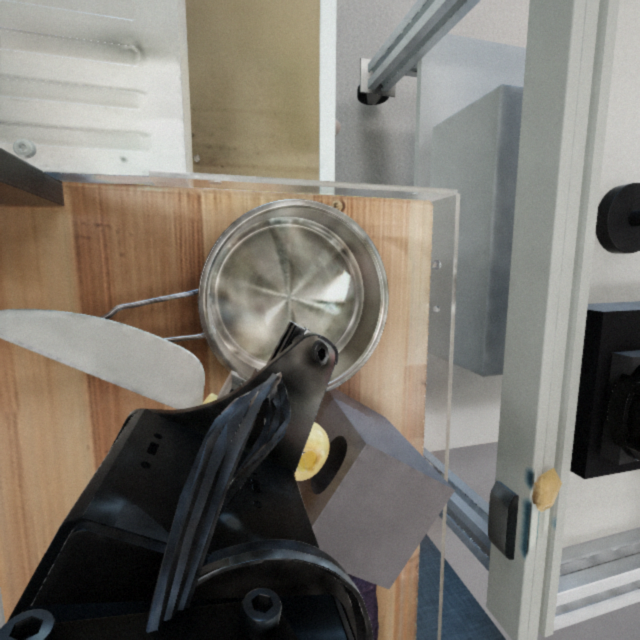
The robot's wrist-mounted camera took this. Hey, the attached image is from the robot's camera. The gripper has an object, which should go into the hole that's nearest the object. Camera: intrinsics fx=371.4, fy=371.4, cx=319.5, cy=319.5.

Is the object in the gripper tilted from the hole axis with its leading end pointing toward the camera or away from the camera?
toward
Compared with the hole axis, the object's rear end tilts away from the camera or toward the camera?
away
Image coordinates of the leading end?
(324,460)
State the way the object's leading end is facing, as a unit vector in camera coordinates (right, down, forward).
[0.85, 0.49, 0.21]
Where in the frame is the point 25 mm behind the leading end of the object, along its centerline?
(274,436)
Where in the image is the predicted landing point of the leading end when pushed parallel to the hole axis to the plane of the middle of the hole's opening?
(329,463)
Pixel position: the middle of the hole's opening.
(328,464)
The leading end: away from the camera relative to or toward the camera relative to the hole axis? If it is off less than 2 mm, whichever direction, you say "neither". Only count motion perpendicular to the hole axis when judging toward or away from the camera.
neither
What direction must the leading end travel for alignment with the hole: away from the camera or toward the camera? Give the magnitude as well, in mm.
0.4 mm away
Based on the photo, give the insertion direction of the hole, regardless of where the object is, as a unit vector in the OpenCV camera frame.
[0.80, 0.51, 0.31]
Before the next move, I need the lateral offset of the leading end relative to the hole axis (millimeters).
0.7
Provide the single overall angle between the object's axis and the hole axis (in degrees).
6
